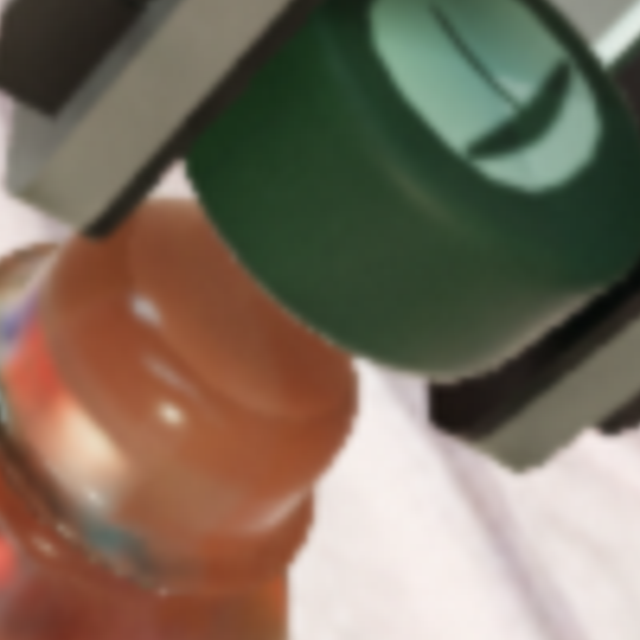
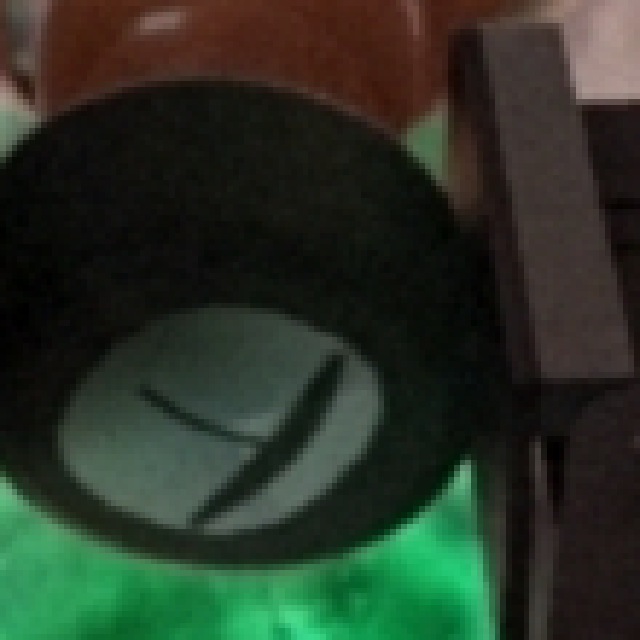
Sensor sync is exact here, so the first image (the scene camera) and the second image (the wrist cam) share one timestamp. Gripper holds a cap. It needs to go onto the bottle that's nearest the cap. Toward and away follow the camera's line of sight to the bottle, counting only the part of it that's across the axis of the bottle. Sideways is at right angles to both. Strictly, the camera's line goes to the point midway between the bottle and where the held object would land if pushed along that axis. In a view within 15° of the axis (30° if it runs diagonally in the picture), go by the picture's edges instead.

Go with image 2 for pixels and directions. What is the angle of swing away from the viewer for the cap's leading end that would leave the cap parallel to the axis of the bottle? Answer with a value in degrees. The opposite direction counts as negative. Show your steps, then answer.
Leading end at (215, 237)
10 mm back along its center line: (216, 354)
If it were straight, that would be at (213, 339)
The difference has a component of 15.0 px away from the viewer
At about 12.88 px/mm, that's 15.0 / 12.88 = 1.2 mm
Its tail end leans asin(1.2 / 10) = 7° that way, so its leading end points toward the viewer
So: 7
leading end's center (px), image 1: (339, 197)
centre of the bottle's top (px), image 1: (250, 299)
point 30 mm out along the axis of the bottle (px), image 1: (520, 20)
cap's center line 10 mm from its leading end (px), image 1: (432, 116)
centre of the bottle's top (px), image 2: (226, 132)
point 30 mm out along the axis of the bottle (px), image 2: (219, 437)
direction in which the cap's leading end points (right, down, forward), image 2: [-0.02, -0.64, 0.77]
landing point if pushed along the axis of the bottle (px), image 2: (218, 131)
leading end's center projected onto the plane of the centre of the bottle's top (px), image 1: (245, 295)
